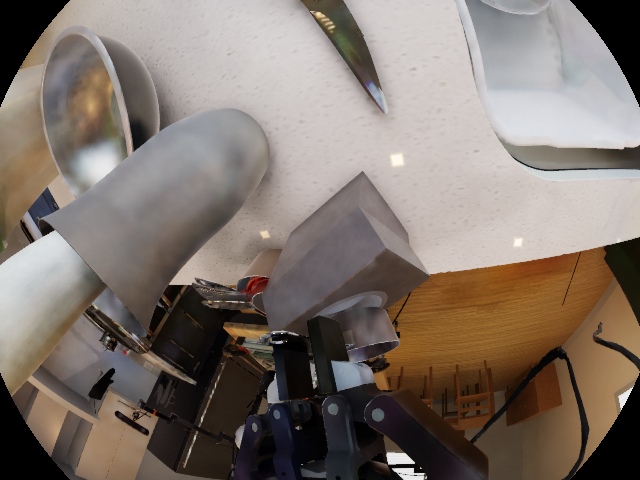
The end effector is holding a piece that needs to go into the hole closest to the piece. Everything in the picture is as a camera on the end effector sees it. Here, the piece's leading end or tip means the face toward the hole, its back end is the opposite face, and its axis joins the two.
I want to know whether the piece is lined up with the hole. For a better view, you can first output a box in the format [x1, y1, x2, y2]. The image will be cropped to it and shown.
[300, 240, 440, 380]
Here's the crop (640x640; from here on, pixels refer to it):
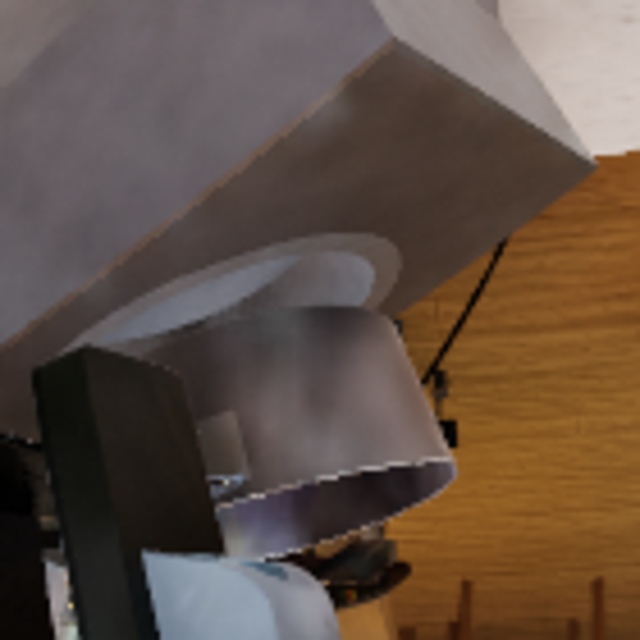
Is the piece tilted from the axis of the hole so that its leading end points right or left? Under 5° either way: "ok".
Right
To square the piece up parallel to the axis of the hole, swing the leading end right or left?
Left
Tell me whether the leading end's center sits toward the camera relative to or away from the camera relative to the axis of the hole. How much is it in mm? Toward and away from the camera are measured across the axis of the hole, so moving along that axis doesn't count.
Unclear from this view: probably between 4.0 mm toward and 6.0 mm away. A closer look or another angle would help.
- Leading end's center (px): (246, 370)
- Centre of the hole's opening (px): (221, 344)
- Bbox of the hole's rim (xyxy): [63, 251, 373, 420]
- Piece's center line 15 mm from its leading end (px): (268, 453)
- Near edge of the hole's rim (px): (194, 286)
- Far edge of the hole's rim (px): (241, 388)
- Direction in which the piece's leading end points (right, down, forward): [-0.17, -0.75, 0.64]
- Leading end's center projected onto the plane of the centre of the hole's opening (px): (235, 344)
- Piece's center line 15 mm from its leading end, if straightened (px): (281, 449)
